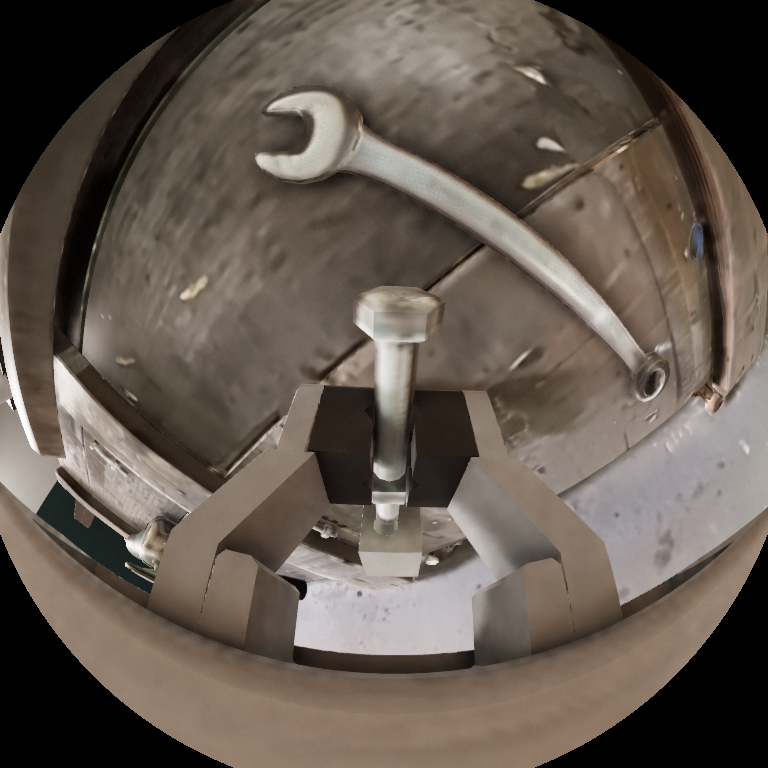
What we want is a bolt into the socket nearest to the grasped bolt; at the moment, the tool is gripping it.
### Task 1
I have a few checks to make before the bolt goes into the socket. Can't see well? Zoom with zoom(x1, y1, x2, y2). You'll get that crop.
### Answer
zoom(330, 440, 450, 560)
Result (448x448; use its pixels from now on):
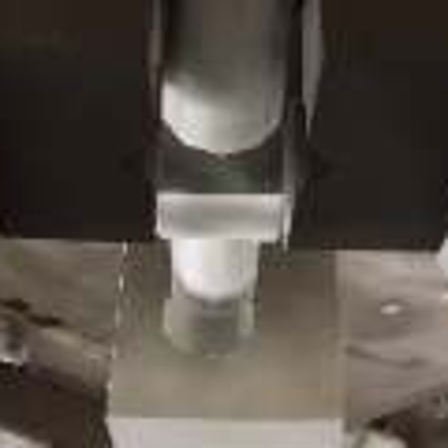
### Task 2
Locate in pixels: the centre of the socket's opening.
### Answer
(208, 317)
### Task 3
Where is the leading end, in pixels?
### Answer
(213, 287)
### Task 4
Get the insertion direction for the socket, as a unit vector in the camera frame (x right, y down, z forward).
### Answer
[0.05, 0.83, 0.56]
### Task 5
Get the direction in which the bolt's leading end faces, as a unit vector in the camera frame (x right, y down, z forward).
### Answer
[-0.02, 0.83, 0.56]
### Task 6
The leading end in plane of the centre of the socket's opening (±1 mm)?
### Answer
No
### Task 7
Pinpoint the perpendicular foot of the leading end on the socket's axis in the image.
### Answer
(206, 296)
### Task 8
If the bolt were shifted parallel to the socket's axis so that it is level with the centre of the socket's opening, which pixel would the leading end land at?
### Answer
(214, 308)
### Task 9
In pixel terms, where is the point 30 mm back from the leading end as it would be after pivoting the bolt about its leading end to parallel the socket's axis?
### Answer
(192, 27)
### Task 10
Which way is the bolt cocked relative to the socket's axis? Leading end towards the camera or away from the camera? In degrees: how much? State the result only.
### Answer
0 deg
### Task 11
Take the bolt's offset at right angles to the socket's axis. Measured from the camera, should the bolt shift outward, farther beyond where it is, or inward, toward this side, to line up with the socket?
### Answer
Inward
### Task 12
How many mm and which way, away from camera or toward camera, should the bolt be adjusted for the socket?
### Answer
0.8 mm toward the camera.
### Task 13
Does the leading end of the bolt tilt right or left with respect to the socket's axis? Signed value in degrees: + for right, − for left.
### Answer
-4
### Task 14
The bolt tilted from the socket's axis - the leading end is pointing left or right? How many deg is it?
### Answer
Left, 4 deg
